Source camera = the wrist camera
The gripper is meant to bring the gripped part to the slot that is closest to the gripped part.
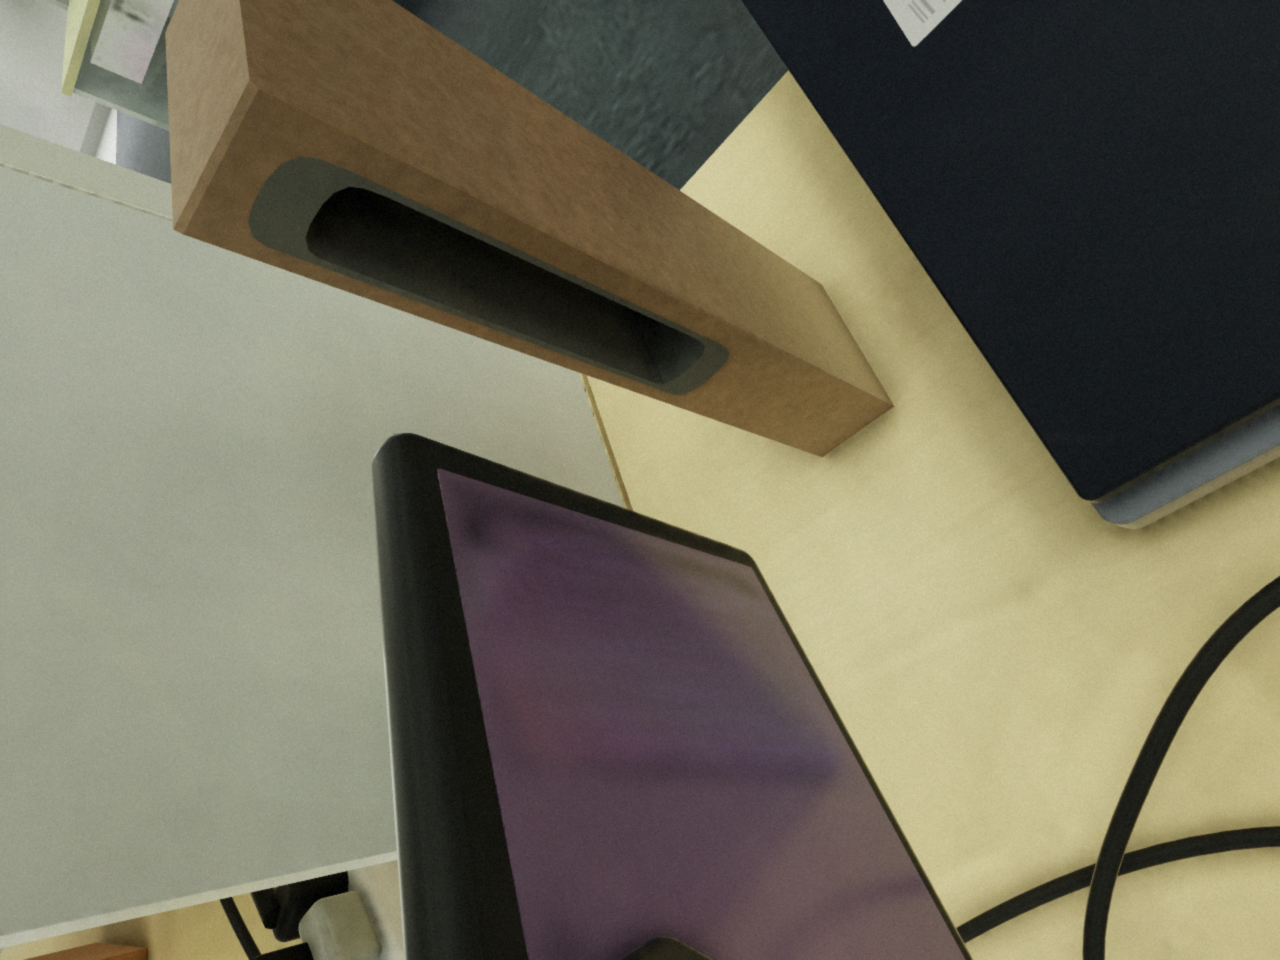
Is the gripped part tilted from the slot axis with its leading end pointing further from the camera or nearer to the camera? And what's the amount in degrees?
17 degrees further
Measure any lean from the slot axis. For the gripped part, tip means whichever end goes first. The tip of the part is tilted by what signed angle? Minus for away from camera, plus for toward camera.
-17°
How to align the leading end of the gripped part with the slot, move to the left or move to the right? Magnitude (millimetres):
4.4 mm right
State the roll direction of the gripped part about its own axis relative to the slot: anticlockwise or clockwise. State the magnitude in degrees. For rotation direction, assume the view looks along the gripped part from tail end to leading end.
2 degrees anticlockwise
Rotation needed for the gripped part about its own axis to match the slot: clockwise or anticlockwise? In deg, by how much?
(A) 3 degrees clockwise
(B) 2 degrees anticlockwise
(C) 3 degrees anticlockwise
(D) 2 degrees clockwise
D
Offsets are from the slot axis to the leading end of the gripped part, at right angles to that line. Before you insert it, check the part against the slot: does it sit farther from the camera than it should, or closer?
Farther
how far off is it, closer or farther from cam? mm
farther, 15.6 mm
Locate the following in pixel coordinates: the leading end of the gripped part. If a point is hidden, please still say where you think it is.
(587, 509)
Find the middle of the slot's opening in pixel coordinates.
(543, 307)
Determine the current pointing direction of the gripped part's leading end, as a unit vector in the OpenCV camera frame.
[-0.29, -0.65, 0.70]
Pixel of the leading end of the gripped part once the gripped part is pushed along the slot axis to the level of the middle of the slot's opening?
(539, 363)
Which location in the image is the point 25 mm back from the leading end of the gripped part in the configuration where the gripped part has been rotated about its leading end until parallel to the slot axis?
(628, 634)
